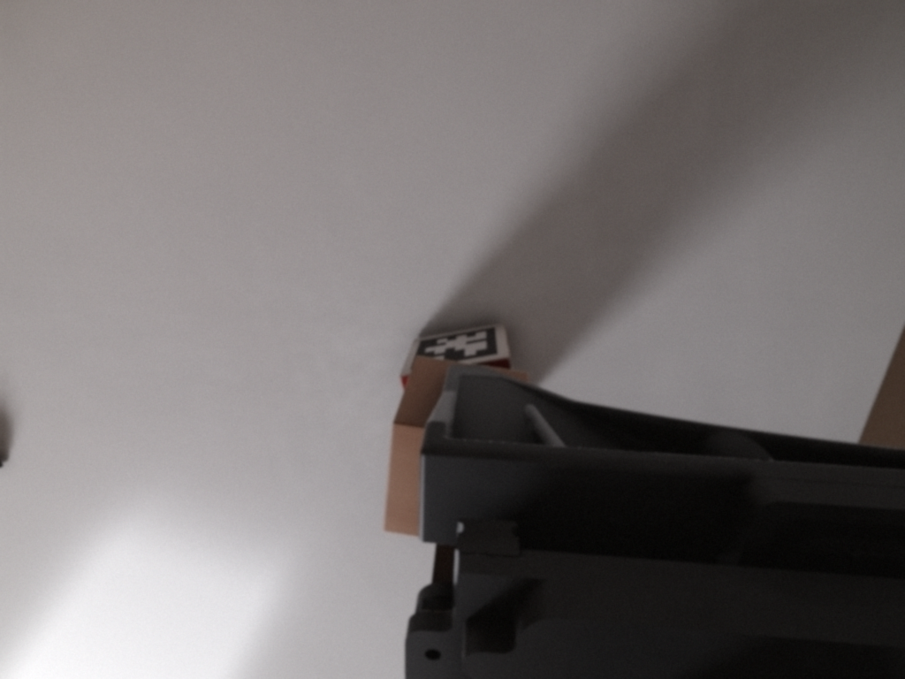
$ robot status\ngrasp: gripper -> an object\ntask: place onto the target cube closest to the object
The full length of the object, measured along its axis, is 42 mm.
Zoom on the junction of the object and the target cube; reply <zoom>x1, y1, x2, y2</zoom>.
<zoom>340, 240, 570, 470</zoom>
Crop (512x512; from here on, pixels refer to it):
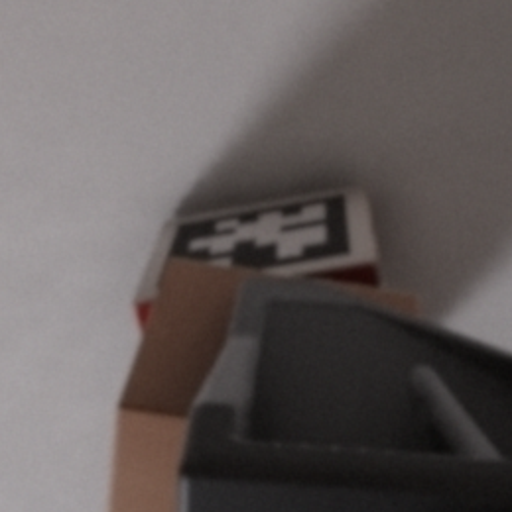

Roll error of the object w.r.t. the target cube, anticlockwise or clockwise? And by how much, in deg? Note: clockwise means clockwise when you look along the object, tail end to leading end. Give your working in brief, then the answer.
Across its leading end, its midline runs from (158, 361) to (399, 398)
Matched to the target cube, that would run from (161, 396) to (400, 362)
So it's rolled about 20° clockwise
So: 20° clockwise

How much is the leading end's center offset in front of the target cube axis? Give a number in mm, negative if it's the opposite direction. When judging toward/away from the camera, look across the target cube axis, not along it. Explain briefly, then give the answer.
Leading end at (278, 379), target cube at (277, 392)
Gap along the axis ≈ 2.6 mm
Pushed straight on, it lands at (279, 372)
Its miss has a component of 20.5 px toward the viewer
Scale that way ≈ 5.47 px/mm
Offset = 20.5 / 5.47 = 3.7 mm
So: 3.7

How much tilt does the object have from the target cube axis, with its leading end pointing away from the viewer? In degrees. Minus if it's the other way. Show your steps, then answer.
Leading end at (278, 379)
10 mm back along its center line: (274, 414)
If it were straight, that would be at (276, 410)
The difference has a component of 4.4 px away from the viewer
At about 5.83 px/mm, that's 4.4 / 5.83 = 0.8 mm
Its tail end leans asin(0.8 / 10) = 5° that way, so its leading end points toward the viewer
So: -5

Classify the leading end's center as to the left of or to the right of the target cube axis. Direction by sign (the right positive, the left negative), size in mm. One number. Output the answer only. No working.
0.1

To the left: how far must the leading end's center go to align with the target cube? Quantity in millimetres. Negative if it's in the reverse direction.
0.1

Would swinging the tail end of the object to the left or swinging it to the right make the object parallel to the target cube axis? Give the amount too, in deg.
2° right
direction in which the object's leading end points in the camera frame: [0.08, -0.39, 0.92]
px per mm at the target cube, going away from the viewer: 5.4
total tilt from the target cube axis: 5°
